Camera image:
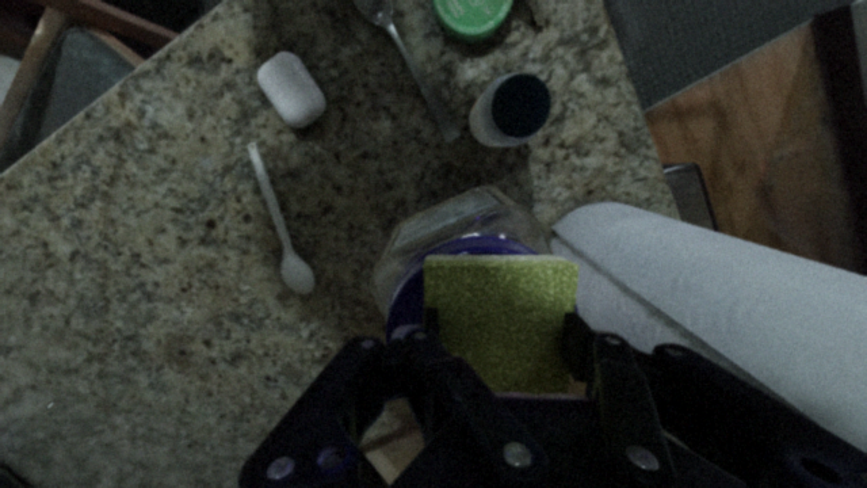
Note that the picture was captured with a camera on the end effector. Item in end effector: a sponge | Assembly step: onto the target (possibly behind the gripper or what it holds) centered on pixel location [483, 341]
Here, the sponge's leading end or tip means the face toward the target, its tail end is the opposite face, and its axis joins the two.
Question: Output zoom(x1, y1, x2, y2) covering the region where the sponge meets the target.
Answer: zoom(310, 80, 710, 480)
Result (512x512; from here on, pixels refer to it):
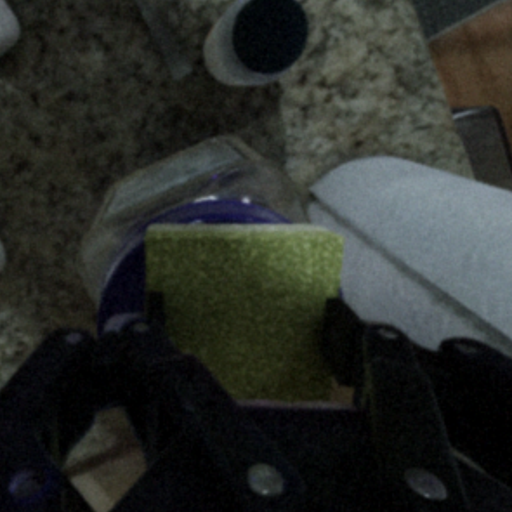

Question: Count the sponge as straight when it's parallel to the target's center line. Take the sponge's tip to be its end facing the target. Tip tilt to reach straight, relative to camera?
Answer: 5° toward the camera.

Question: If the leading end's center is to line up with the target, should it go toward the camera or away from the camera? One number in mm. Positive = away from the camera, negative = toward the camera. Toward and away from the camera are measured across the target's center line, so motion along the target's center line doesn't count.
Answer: -0.9

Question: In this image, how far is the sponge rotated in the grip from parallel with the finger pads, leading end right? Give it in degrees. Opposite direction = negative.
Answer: 1

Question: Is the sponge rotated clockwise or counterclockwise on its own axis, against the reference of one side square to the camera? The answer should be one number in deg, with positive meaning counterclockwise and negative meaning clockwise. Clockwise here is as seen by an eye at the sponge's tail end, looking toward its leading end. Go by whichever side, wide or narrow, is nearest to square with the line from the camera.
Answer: -16

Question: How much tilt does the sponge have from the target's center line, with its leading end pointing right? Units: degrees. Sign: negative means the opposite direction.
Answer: -1

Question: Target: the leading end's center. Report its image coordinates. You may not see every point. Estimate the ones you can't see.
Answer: (228, 354)

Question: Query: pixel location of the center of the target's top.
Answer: (221, 335)

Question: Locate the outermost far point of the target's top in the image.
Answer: (244, 431)

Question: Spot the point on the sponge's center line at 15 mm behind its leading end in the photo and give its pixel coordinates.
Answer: (234, 375)

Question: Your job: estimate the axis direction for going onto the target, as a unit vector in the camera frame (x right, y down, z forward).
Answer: [0.01, -0.29, 0.96]

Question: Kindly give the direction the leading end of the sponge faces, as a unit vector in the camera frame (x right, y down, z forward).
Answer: [0.01, -0.20, 0.98]

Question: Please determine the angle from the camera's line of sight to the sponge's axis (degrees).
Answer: 32

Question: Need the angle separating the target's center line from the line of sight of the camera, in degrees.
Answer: 35

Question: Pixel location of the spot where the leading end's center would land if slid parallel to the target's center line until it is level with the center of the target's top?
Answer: (224, 336)

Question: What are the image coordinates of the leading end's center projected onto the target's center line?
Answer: (225, 353)
